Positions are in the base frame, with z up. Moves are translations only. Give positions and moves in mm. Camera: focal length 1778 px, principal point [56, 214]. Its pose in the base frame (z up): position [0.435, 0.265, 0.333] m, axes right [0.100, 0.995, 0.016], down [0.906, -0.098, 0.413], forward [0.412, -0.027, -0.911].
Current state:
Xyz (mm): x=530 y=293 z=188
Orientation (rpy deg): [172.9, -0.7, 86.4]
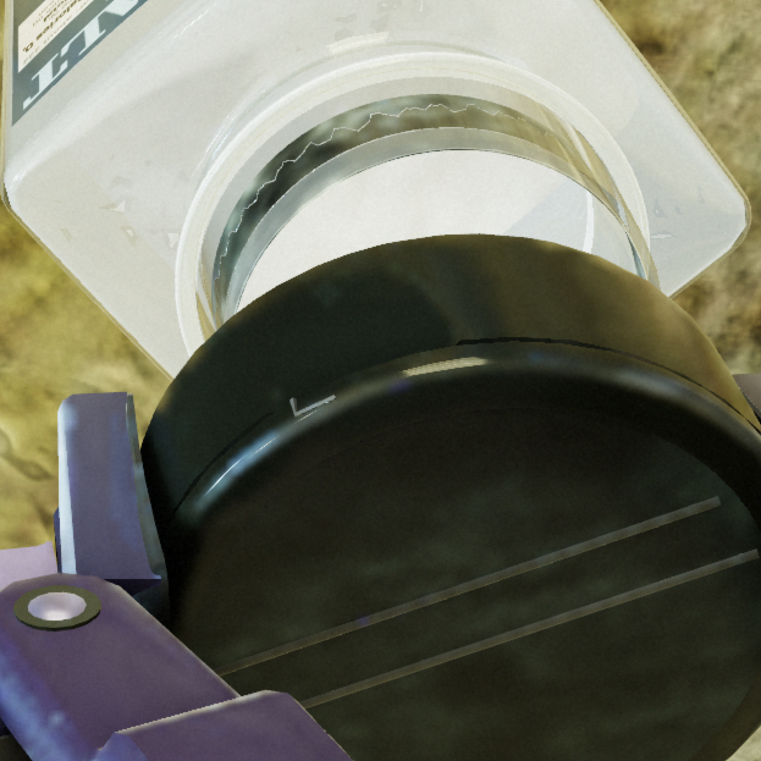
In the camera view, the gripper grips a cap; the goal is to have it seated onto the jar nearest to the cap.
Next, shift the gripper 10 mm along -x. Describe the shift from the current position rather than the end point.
x=-10 y=0 z=0
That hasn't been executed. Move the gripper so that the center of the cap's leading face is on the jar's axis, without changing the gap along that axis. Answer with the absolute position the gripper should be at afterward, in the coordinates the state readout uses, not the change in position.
x=535 y=301 z=188
